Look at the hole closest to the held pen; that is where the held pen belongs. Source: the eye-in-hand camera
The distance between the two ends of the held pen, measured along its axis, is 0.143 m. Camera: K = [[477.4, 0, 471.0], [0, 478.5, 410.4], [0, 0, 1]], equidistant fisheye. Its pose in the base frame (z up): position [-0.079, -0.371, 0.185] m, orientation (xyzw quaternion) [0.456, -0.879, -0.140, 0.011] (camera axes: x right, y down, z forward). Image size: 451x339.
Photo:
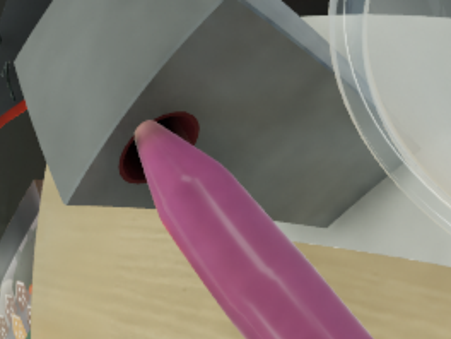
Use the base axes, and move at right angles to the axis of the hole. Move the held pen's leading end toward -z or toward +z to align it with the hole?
-z
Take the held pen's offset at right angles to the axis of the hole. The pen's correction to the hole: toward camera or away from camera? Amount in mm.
Away from camera, 9.4 mm.
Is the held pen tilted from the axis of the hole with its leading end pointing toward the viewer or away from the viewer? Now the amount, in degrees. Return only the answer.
Toward, 4°
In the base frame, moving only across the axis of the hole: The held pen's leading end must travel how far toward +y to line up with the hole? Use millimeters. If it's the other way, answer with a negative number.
3.9
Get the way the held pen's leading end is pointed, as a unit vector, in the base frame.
[0.99, 0.04, 0.10]
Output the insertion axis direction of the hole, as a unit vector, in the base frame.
[1.00, 0.00, 0.00]
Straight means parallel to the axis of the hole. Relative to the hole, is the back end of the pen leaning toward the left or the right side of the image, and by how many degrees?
Toward the right side, 5 degrees
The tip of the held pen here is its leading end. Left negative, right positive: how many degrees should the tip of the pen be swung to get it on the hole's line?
5°
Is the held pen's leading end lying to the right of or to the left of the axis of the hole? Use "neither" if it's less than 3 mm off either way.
neither
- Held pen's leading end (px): (142, 127)
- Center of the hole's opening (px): (159, 149)
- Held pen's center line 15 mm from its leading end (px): (201, 205)
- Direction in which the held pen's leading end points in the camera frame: [-0.62, -0.75, -0.24]
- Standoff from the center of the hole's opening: 2.7 mm
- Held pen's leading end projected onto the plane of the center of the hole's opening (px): (135, 114)
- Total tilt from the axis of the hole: 6°
